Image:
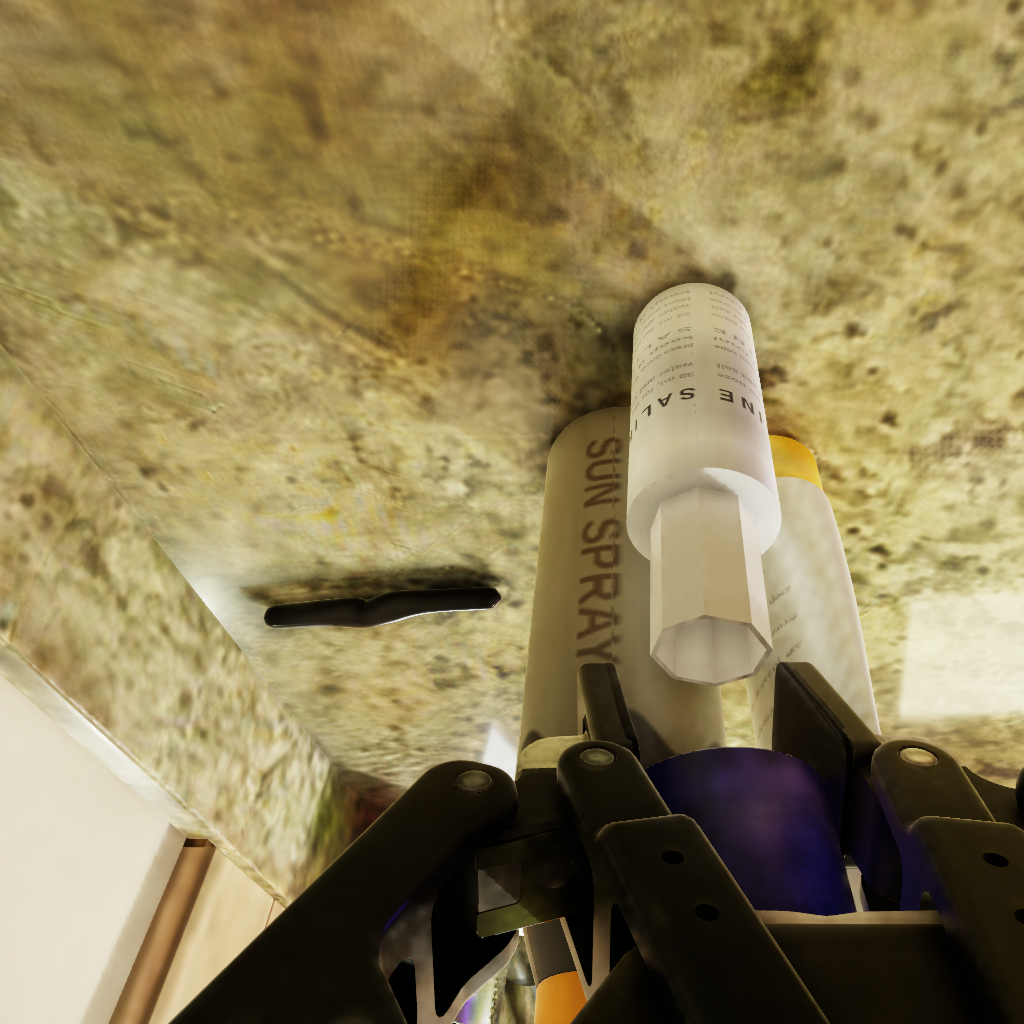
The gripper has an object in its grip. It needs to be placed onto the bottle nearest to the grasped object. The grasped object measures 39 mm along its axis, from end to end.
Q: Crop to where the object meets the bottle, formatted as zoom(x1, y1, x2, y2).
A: zoom(510, 600, 900, 990)
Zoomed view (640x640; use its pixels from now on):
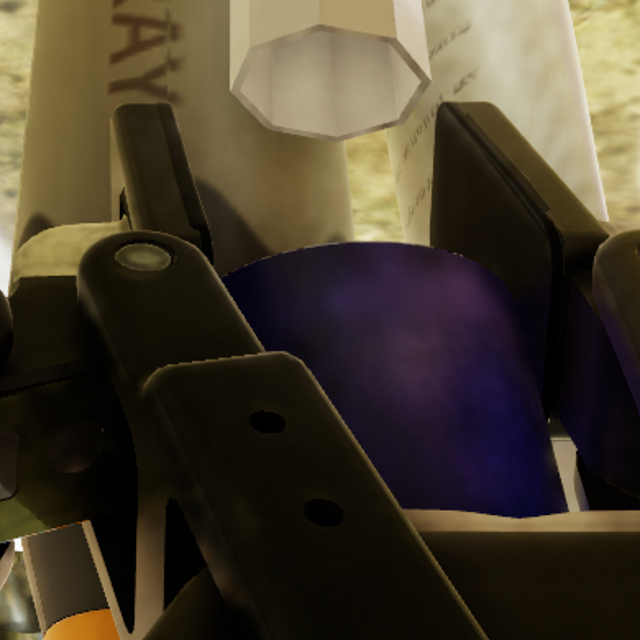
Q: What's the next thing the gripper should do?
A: Tilt the object's back end 6 degrees left, pivoting on its leading end. Move the object 0.38 cm closer to the camera. Then push it straight on.
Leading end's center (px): (344, 323)
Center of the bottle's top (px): (328, 86)
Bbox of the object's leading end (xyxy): [180, 238, 513, 395]
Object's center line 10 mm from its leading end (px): (361, 415)
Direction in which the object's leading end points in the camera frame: [0.02, -0.69, 0.73]
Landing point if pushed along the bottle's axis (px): (331, 104)
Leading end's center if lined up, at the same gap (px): (341, 306)
